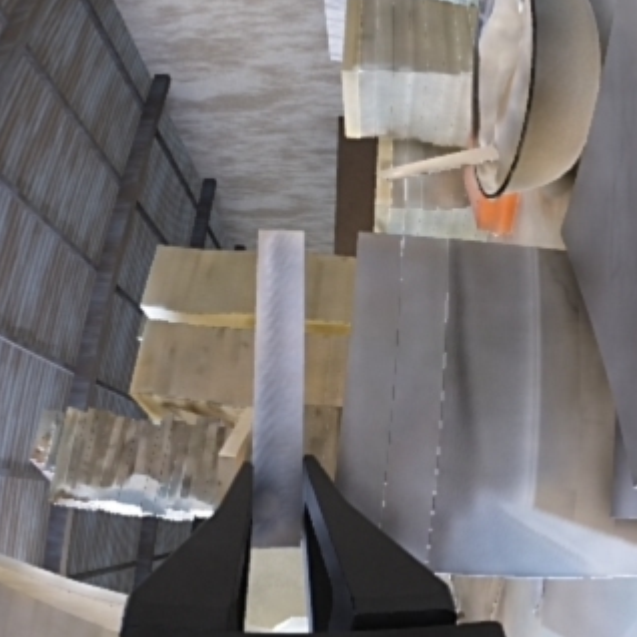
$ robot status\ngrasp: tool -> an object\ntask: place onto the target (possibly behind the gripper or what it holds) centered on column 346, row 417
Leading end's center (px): [292, 399]
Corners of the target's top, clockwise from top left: [357, 229], [357, 333], [334, 543], [322, 566]
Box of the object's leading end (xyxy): [283, 224, 304, 548]
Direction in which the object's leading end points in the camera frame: [1.00, 0.03, 0.02]
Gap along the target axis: 21.4 mm
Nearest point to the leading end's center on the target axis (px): [291, 411]
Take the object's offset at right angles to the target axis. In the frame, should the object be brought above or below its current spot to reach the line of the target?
Below
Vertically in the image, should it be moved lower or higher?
Lower
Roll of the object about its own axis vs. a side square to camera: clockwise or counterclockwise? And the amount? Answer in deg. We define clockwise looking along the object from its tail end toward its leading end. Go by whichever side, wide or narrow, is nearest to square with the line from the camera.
7.4° counterclockwise
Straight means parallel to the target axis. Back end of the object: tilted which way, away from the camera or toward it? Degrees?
Toward the camera, 11.1°
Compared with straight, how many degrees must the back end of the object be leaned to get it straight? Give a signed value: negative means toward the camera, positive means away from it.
+11.1°
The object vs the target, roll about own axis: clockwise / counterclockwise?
Clockwise
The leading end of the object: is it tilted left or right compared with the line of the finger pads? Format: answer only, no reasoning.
Right
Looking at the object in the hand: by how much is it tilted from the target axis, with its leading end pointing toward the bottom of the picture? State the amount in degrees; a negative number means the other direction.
-4.6
